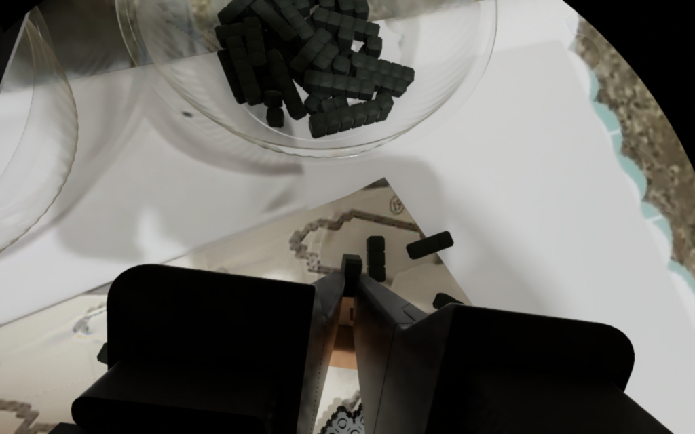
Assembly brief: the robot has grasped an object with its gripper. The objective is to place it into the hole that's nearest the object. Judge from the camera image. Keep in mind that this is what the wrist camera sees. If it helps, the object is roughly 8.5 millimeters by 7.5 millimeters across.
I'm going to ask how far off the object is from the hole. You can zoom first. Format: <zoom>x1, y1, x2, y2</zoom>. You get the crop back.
<zoom>310, 240, 420, 350</zoom>
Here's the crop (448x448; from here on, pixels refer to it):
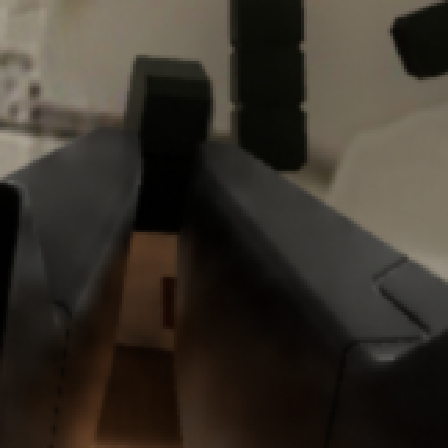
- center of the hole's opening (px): (208, 307)
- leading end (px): (153, 219)
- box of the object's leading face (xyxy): [114, 198, 190, 241]
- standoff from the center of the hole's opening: 7 mm
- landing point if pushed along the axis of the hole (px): (142, 286)
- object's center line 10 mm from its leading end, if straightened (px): (169, 124)
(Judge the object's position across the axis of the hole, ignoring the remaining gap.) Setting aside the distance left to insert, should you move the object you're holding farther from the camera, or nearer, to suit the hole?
Nearer
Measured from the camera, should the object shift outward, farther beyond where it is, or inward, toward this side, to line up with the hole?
Inward
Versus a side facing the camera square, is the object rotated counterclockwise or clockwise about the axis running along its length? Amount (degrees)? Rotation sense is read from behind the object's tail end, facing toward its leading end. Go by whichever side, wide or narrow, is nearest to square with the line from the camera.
13.0 degrees counterclockwise
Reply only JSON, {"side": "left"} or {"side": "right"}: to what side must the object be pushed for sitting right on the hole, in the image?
{"side": "right"}
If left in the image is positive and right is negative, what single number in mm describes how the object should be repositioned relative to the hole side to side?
-7 mm
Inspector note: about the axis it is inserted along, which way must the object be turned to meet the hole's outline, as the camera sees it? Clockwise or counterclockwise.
clockwise
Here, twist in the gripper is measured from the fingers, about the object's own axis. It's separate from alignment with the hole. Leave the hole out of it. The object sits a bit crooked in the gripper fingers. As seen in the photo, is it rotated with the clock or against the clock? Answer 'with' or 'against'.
against
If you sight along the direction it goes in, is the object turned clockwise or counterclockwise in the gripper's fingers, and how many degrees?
Counterclockwise, 8.5 degrees
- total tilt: 0.4 degrees
